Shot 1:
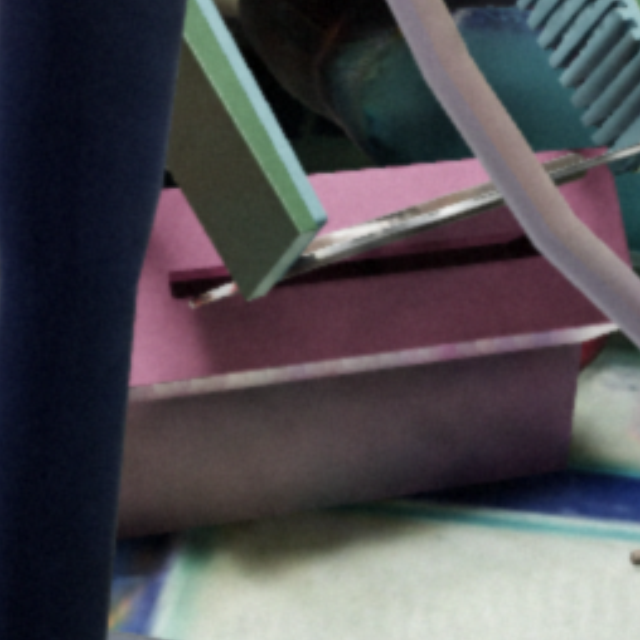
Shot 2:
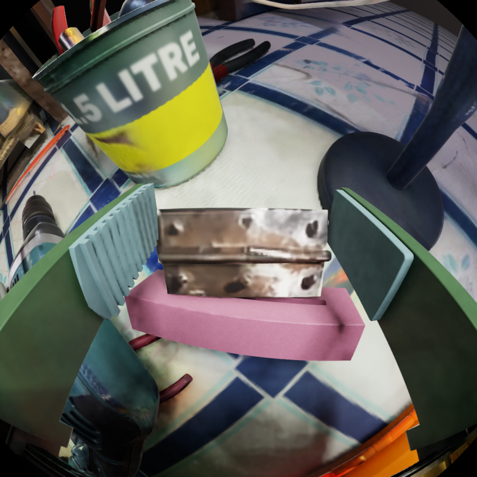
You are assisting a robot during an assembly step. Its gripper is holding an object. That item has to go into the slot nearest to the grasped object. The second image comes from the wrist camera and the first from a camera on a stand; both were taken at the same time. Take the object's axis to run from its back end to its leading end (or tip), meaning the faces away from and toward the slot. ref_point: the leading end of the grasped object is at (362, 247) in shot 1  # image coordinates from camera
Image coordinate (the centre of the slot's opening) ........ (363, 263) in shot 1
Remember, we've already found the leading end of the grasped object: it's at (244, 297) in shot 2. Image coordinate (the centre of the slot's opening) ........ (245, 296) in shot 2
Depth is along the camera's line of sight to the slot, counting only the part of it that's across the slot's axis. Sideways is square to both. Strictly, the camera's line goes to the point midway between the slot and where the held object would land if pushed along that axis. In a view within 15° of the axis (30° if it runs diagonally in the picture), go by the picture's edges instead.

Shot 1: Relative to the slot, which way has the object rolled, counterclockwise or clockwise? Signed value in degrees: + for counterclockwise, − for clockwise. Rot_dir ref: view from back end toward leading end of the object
10
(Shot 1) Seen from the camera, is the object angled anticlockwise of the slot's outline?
Yes
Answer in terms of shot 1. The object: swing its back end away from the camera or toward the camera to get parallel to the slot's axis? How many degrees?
0 degrees
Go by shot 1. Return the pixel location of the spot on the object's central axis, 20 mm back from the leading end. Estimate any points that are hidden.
(419, 224)
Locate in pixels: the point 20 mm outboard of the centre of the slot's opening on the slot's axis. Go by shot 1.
(420, 239)
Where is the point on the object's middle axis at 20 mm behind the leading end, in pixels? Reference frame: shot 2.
(246, 255)
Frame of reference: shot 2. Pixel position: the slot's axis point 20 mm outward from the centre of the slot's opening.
(247, 255)
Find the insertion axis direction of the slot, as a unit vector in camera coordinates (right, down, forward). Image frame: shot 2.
[-0.03, 0.96, 0.26]
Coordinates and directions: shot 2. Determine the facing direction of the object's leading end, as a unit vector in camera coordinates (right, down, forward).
[-0.03, 0.97, 0.25]
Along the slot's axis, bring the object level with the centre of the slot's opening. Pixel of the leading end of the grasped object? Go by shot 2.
(244, 299)
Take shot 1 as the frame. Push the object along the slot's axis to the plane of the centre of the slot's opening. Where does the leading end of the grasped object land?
(359, 248)
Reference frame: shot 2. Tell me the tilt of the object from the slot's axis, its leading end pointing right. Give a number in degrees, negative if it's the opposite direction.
0
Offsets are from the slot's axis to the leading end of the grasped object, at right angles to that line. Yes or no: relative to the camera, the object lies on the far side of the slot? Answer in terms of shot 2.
No
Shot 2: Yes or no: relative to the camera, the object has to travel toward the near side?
No
